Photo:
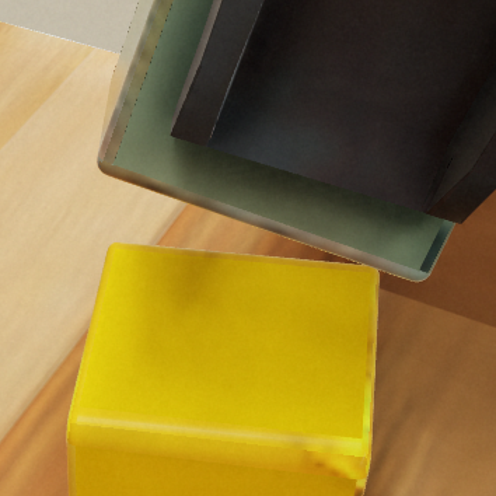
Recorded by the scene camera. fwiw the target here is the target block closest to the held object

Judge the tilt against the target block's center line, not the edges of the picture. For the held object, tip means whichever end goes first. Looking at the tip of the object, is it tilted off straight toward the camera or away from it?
Toward

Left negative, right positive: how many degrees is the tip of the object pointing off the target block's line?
-17°
